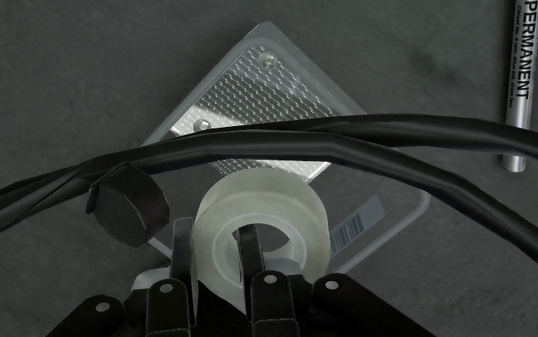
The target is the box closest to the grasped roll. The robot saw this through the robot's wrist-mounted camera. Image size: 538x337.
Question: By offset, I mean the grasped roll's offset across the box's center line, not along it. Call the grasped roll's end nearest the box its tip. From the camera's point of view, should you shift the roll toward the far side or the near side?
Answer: The near side
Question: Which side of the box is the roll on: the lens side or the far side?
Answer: the far side
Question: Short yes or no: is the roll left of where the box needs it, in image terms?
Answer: Yes
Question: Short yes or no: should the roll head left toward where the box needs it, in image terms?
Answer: No
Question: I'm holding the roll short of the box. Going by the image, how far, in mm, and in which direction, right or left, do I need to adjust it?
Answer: 0.9 mm, right
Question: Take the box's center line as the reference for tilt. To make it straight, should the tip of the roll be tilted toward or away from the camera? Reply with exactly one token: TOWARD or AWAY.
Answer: TOWARD
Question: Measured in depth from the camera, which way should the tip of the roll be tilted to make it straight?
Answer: Toward the camera
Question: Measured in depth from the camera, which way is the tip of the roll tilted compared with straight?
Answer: Away from the camera
